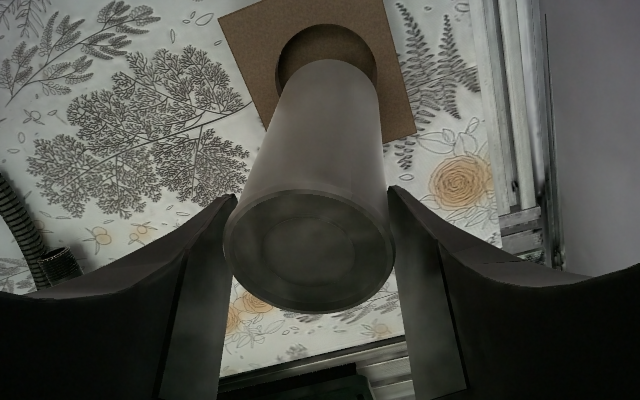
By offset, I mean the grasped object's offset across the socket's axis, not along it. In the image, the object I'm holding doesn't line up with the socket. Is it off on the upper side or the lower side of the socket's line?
lower
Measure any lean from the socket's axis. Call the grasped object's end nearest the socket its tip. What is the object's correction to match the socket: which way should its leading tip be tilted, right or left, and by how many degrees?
Left, 5 degrees
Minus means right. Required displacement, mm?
1.6 mm
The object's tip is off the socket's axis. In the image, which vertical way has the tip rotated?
Up
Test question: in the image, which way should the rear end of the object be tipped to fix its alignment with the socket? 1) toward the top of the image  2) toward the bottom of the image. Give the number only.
1
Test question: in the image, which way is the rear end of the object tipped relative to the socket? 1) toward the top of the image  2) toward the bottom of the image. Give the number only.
2
